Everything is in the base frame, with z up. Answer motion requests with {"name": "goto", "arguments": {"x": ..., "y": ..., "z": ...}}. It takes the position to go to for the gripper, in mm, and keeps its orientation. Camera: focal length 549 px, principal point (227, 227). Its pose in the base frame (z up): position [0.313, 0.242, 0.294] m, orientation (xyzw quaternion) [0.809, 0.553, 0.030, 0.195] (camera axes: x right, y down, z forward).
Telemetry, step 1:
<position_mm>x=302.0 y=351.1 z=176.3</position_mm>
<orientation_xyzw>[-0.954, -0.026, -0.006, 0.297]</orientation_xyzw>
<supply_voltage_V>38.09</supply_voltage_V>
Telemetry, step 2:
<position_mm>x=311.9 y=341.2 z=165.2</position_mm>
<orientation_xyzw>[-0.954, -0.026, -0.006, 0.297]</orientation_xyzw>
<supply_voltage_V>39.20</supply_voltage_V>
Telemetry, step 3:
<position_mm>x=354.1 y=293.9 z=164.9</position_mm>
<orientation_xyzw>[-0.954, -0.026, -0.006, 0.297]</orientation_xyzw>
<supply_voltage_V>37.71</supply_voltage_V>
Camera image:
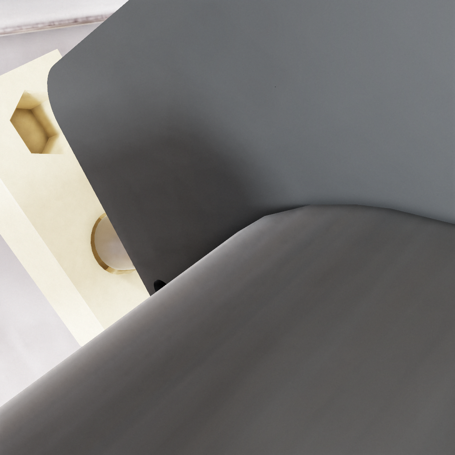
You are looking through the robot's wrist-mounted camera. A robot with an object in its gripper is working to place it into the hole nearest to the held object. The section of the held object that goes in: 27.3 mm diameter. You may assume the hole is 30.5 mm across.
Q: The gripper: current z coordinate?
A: 164.9
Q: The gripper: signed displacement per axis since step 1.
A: x=52.1 y=-57.2 z=-11.4
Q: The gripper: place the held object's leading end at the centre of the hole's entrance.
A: {"name": "goto", "arguments": {"x": 355.0, "y": 293.4, "z": 162.8}}
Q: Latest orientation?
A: [-0.954, -0.026, -0.006, 0.297]
